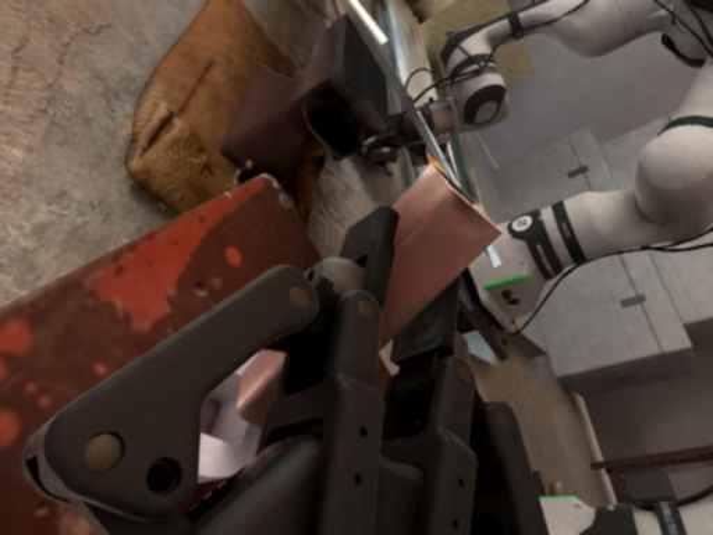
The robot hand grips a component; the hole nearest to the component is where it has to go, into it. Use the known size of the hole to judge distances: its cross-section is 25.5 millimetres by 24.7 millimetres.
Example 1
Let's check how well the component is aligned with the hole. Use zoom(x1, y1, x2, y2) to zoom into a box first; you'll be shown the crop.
zoom(150, 310, 370, 530)
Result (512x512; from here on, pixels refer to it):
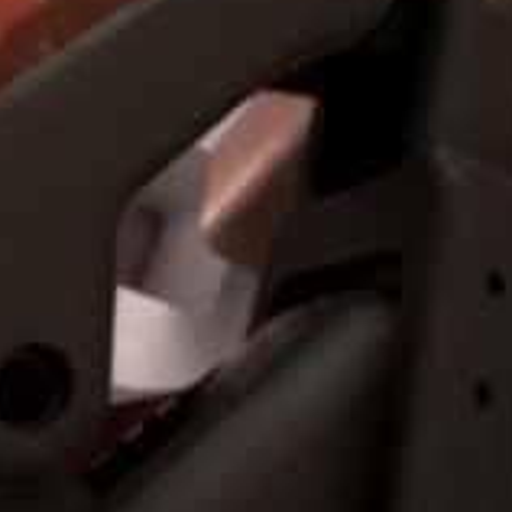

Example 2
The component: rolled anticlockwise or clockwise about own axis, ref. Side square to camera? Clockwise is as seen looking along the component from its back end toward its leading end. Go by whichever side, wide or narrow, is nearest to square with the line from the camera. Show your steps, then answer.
Across its leading end, its midline runs from [206, 188] to [327, 246]
Square to the camera, that would run from [217, 166] to [319, 270]
So it's rolled about 29° anticlockwise
Answer: Anticlockwise

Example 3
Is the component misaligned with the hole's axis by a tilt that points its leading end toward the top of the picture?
No

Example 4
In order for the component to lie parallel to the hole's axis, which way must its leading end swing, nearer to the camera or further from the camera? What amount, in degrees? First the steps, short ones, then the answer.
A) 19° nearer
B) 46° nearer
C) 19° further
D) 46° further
Leading end at [268, 218]
10 mm back along its center line: [304, 181]
If it were straight, that would be at [298, 206]
The difference has a component of 17.3 px further from the camera
At about 5.44 px/mm, that's 17.3 / 5.44 = 3.2 mm
Its back end leans asin(3.2 / 10) = 19° that way, so its leading end points nearer to the camera
Answer: C

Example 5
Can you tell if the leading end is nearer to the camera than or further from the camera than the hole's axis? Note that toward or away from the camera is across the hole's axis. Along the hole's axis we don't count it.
Further

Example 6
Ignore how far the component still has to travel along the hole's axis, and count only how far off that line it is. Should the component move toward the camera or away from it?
toward

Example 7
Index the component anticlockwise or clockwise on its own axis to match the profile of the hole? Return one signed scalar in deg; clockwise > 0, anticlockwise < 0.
-2

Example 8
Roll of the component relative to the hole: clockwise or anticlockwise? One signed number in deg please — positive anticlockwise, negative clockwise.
-2
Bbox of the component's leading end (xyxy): [197, 135, 328, 307]
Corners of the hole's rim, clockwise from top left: [129, 115], [256, 172], [209, 320], [68, 267]
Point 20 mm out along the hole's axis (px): [224, 191]
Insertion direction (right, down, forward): [-0.62, 0.39, 0.68]
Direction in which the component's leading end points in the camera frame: [-0.64, 0.69, 0.32]
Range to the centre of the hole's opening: 19.1 cm
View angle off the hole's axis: 26°
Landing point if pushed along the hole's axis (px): [243, 228]
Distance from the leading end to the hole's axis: 13.5 mm
